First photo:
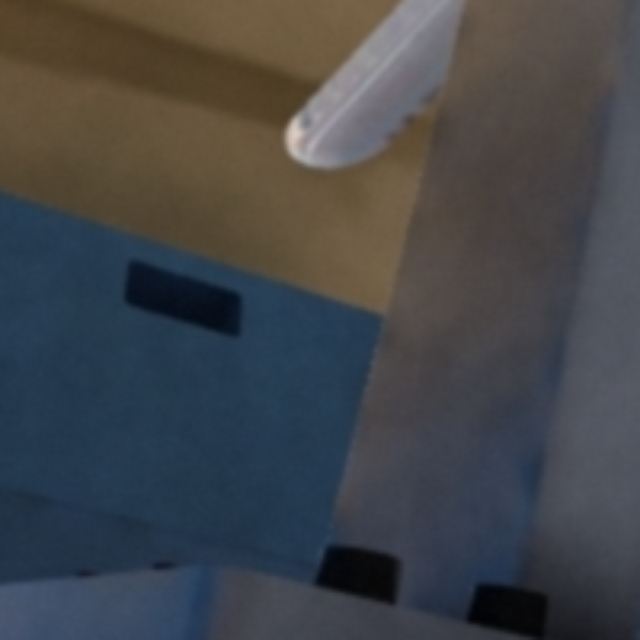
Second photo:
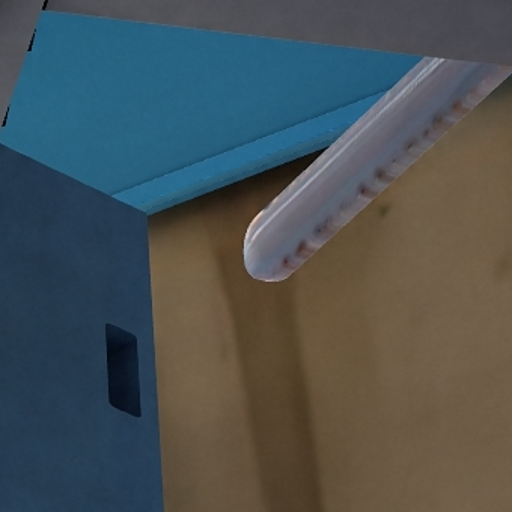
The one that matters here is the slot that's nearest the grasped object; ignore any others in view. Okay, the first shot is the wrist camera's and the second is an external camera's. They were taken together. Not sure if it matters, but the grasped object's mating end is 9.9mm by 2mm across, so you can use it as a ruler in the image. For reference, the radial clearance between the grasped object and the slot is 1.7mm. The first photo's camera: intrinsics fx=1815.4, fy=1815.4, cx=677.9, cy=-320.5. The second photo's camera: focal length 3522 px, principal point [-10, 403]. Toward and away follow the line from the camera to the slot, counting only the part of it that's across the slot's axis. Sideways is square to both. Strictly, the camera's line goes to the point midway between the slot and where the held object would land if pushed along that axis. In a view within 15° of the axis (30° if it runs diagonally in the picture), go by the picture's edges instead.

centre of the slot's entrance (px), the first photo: [184, 298]
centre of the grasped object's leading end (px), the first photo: [311, 159]
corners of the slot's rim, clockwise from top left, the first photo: [128, 258], [242, 294], [240, 338], [123, 303]
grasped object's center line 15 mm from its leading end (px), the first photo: [391, 76]
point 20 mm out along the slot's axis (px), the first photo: [288, 188]
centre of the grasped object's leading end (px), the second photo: [249, 264]
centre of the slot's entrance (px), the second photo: [123, 370]
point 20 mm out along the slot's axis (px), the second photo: [224, 297]
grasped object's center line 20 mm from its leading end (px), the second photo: [345, 175]
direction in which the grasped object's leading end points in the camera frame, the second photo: [-0.54, 0.52, 0.66]
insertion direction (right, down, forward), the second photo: [-0.62, 0.45, 0.64]
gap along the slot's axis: 26 mm
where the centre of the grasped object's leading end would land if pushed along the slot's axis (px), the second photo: [116, 360]
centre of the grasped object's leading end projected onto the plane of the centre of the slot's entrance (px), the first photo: [174, 305]

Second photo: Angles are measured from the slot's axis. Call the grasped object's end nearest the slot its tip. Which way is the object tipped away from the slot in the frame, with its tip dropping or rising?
dropping

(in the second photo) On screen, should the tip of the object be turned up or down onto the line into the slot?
up

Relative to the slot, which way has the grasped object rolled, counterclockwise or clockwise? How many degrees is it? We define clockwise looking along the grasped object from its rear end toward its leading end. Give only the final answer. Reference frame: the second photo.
counterclockwise, 8°

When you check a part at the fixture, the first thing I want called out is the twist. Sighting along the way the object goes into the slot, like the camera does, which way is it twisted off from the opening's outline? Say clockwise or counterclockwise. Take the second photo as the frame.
counterclockwise

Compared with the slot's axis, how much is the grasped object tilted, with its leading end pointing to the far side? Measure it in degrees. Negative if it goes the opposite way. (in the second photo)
+2

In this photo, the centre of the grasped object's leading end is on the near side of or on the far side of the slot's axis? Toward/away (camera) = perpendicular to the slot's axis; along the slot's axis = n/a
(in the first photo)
near side

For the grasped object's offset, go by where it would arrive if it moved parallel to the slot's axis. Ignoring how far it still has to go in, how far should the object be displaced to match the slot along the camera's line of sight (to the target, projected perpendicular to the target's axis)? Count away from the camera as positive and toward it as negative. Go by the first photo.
+2 mm
